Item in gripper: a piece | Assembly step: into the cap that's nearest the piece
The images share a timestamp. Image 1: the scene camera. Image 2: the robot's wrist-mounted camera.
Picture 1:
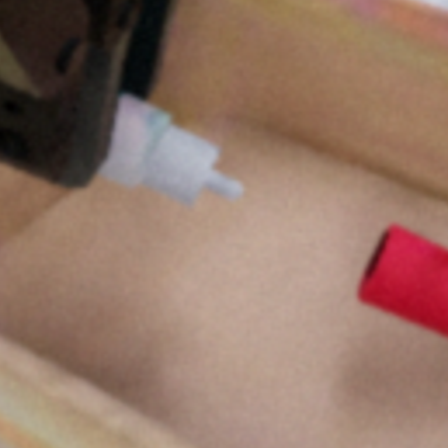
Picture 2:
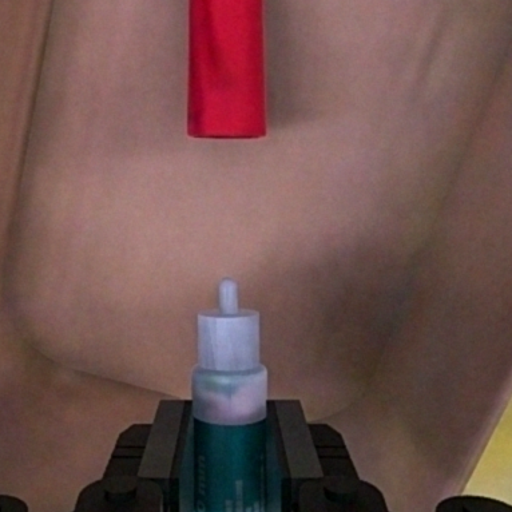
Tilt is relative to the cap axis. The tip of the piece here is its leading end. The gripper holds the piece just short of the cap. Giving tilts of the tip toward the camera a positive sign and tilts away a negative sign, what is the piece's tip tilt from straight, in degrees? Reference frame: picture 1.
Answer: -2°
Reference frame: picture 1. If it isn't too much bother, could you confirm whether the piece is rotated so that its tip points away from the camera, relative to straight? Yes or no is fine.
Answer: Yes
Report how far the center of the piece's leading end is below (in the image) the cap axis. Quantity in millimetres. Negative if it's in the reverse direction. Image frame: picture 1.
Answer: -1
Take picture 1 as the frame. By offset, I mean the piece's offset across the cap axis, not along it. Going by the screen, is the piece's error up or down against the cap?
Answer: The error is up on the screen.
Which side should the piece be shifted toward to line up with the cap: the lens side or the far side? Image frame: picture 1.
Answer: the far side
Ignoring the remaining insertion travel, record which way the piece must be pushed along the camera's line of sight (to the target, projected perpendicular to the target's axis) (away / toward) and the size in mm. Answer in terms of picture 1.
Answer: Away, 1 mm
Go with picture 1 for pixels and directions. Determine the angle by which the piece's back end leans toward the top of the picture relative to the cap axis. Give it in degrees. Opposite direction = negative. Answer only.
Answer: 1
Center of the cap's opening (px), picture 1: (374, 261)
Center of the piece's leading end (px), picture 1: (242, 195)
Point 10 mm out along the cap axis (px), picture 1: (327, 239)
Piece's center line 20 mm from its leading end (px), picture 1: (144, 147)
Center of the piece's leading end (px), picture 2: (227, 276)
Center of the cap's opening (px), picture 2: (226, 136)
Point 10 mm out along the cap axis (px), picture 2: (227, 186)
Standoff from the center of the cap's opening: 28 mm
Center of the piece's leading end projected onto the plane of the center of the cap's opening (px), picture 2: (227, 136)
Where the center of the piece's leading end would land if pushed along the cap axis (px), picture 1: (377, 256)
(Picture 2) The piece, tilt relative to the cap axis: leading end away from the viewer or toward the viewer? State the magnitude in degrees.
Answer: Away, 2 degrees
